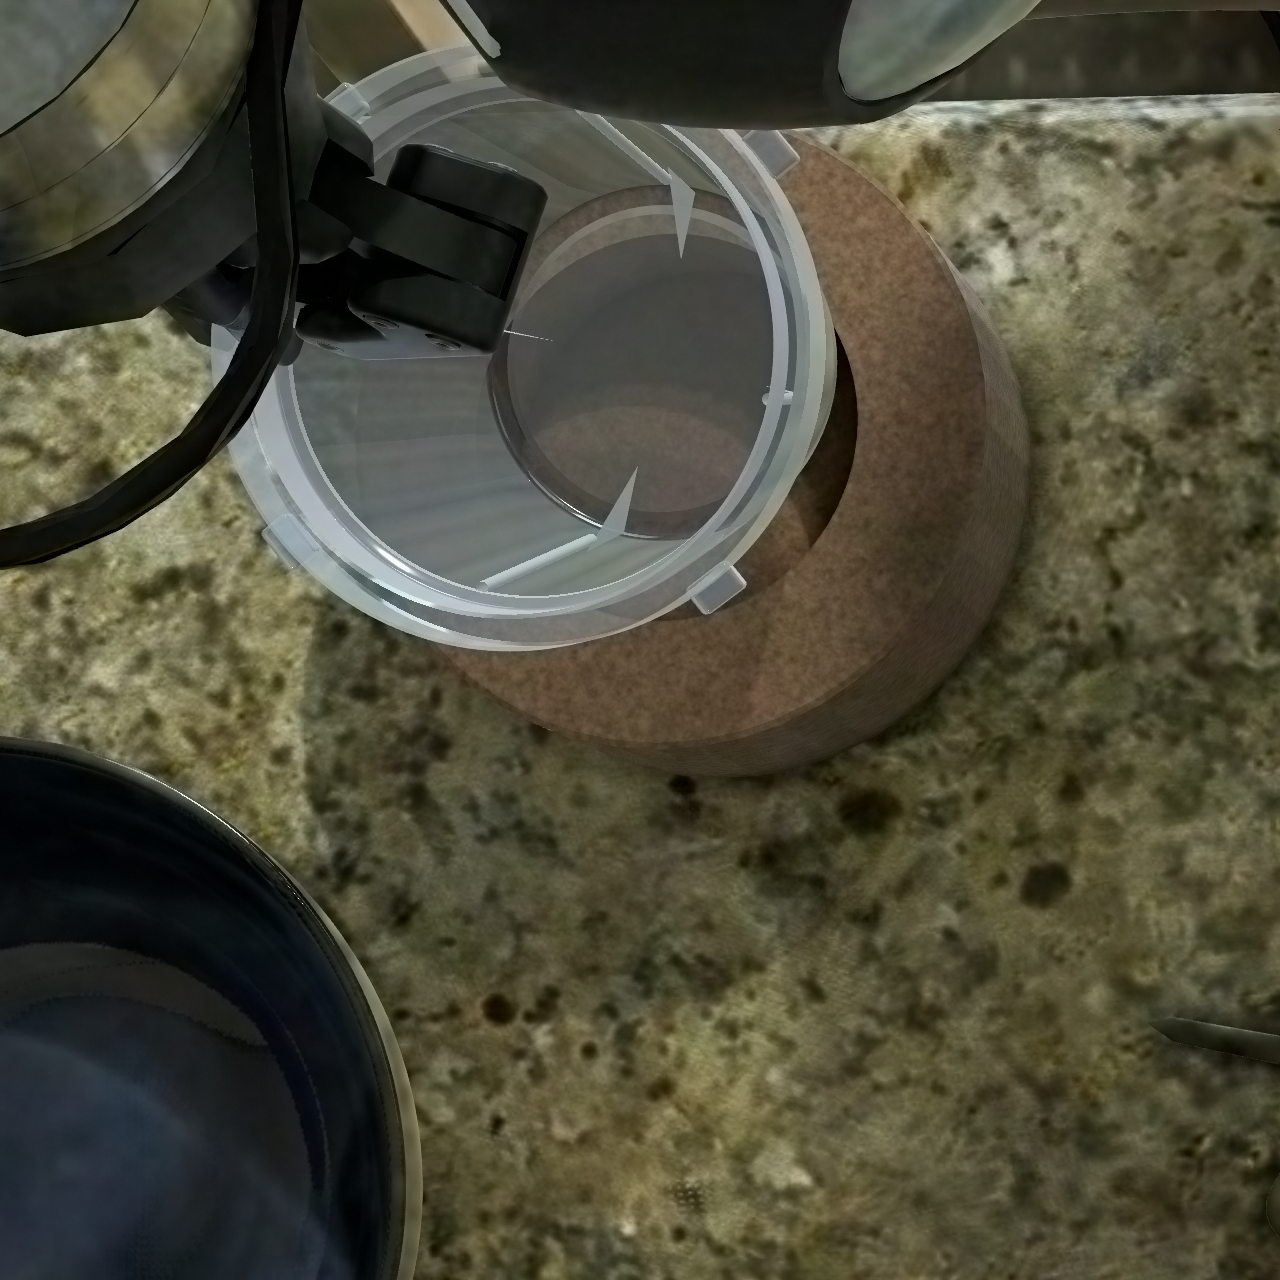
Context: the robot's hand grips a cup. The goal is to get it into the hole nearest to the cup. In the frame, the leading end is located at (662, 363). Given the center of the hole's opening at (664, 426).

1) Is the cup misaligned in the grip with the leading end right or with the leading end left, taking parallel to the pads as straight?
left

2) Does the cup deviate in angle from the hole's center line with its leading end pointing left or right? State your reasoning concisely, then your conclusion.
Leading end at (662, 363)
50 mm back along its center line: (619, 358)
If it were straight, that would be at (602, 314)
The difference has a component of 16.7 px right
At about 5.05 px/mm, that's 16.7 / 5.05 = 3.3 mm
Its rear end leans asin(3.3 / 50) = 4° that way, so its leading end points left
=> left

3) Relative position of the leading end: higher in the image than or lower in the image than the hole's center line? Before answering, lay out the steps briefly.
Leading end at (662, 363), hole at (664, 426)
Gap along the axis ≈ 10.3 mm
Pushed straight in, it lands at (673, 373)
Its miss has a component of 52.8 px up in the image
Scale that way ≈ 4.79 px/mm
Offset = 52.8 / 4.79 = 11.0 mm
=> higher

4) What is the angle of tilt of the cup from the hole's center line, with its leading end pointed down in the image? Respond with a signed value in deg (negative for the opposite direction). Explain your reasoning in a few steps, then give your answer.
Leading end at (662, 363)
50 mm back along its center line: (619, 358)
If it were straight, that would be at (602, 314)
The difference has a component of 43.9 px down in the image
At about 5.11 px/mm, that's 43.9 / 5.11 = 8.6 mm
Its rear end leans asin(8.6 / 50) = 10° that way, so its leading end points up in the image
=> -10

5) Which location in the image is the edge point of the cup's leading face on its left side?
(490, 371)

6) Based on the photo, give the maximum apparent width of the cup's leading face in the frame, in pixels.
352 px

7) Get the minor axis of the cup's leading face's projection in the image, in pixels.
344 px

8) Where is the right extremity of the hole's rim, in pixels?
(857, 417)

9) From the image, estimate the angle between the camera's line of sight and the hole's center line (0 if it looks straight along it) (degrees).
17 degrees

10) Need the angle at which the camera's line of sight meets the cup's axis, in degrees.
9 degrees

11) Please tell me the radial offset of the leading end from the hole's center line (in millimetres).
11.2 mm
